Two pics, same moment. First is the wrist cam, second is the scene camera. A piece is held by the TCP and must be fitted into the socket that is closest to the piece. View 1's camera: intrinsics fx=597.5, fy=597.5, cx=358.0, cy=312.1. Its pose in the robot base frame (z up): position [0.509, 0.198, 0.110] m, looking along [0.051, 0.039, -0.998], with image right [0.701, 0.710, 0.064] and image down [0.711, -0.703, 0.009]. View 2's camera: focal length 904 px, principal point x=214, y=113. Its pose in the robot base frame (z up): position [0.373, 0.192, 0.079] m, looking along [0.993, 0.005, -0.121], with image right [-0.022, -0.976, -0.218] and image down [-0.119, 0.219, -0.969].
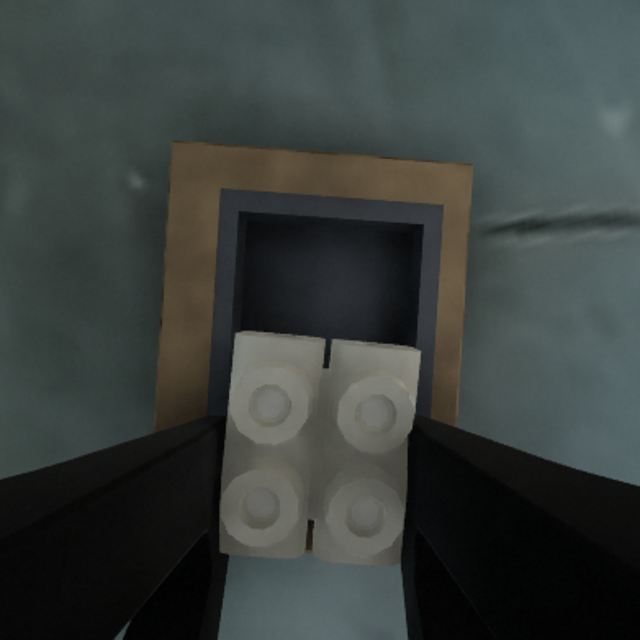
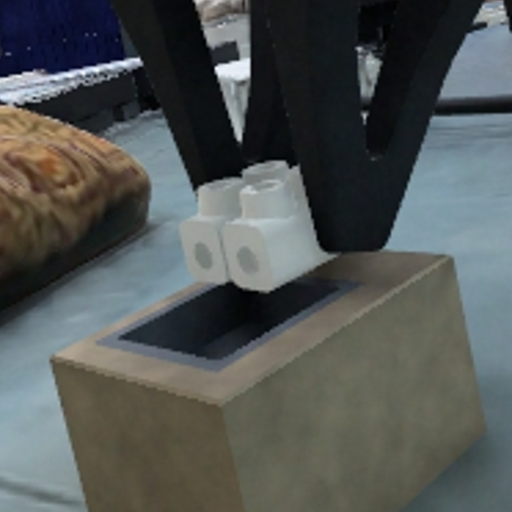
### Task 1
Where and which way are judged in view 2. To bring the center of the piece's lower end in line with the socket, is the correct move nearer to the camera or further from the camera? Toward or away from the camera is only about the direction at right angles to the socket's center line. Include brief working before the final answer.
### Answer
Leading end at x=282, y=260, socket at x=228, y=313
Gap along the axis ≈ 3.6 mm
Pushed straight in, it lands at x=286, y=280
Its miss has a component of 18.7 px further from the camera
Scale that way ≈ 2.02 px/mm
Offset = 18.7 / 2.02 = 9.3 mm
Final answer: Nearer

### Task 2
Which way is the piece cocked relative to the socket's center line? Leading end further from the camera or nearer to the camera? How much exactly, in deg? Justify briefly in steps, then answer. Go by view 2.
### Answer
Leading end at x=282, y=260
10 mm back along its center line: x=270, y=202
If it were straight, that would be at x=269, y=202
The difference has a component of 0.1 px nearer to the camera
At about 1.41 px/mm, that's 0.1 / 1.41 = 0.1 mm
Its rear end leans asin(0.1 / 10) = 1° that way, so its leading end points further from the camera
Final answer: Further, 1 deg

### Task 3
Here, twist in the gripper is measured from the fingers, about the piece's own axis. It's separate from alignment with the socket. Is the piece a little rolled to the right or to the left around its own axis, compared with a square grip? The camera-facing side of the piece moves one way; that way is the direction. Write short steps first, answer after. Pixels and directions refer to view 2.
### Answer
Across its leading end, its midline runs from x=230, y=286 to x=328, y=236
Square in the fingers, that would run from x=235, y=286 to x=324, y=236
So it's rolled about 5° to the left
Final answer: Left

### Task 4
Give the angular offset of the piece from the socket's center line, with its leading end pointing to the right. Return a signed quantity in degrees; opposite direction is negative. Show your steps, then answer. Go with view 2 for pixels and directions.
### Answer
Leading end at x=282, y=260
10 mm back along its center line: x=270, y=202
If it were straight, that would be at x=269, y=202
The difference has a component of 0.4 px to the right
At about 6.04 px/mm, that's 0.4 / 6.04 = 0.1 mm
Its rear end leans asin(0.1 / 10) = 1° that way, so its leading end points to the left
Final answer: -1

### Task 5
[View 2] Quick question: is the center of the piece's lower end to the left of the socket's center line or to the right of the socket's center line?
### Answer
Right

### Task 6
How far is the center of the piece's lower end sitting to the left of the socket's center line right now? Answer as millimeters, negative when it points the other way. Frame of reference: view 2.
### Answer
-10.3

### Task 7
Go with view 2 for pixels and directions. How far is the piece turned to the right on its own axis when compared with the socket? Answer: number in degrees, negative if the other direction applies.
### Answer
-2
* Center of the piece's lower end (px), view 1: x=319, y=431
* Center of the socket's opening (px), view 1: x=325, y=321
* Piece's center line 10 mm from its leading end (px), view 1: x=318, y=450
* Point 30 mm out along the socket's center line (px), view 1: x=329, y=329
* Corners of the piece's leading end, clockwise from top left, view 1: x=247, y=330, x=409, y=345, x=390, y=531, x=228, y=518
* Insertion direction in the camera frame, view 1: [-0.06, -0.01, 1.00]
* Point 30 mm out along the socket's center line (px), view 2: x=186, y=127
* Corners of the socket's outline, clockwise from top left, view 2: x=115, y=338, x=235, y=275, x=341, y=287, x=219, y=360
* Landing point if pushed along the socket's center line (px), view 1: x=319, y=426

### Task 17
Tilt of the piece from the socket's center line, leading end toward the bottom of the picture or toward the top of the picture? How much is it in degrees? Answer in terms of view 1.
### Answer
0 deg
